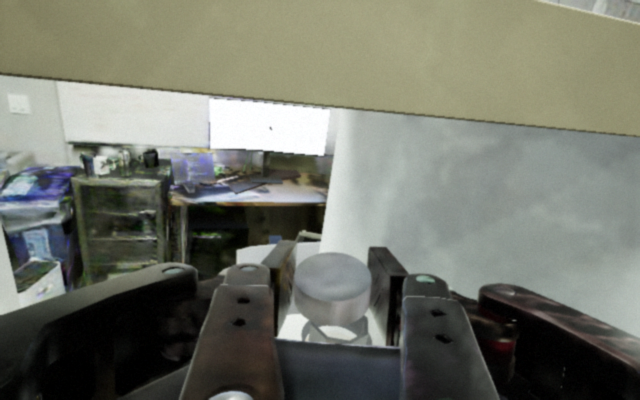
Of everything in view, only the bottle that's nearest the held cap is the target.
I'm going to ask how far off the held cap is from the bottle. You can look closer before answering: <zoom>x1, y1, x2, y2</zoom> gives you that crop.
<zoom>260, 240, 380, 360</zoom>
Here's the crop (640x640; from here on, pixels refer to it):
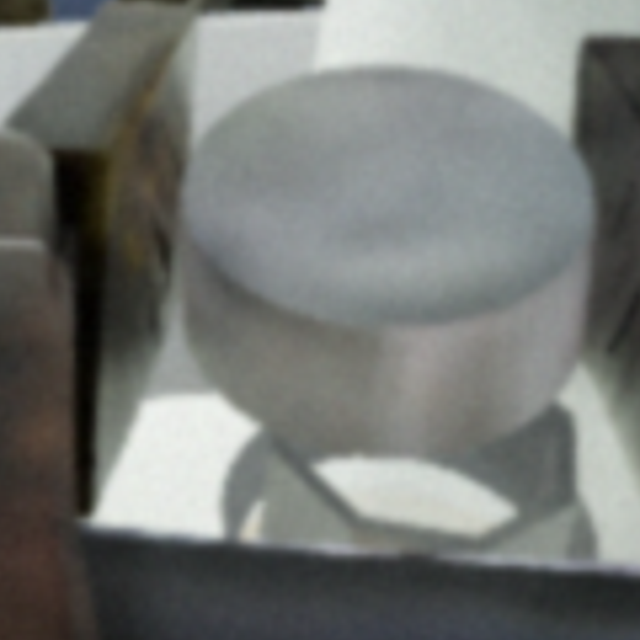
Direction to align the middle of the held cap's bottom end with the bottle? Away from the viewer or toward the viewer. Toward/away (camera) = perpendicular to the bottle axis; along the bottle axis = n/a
toward
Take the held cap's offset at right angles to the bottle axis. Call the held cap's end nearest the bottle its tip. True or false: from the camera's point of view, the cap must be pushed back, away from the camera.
False
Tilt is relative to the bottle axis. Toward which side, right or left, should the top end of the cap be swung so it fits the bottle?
right
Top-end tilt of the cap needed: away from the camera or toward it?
The top end needs tilting 5.5° away from the camera.
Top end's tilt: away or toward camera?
toward
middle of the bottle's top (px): (426, 431)
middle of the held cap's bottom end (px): (383, 309)
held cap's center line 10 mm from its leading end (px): (387, 194)
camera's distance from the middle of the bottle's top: 13.8 cm
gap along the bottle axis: 7.9 mm
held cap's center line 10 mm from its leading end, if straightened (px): (404, 187)
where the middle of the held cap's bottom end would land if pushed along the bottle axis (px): (368, 400)
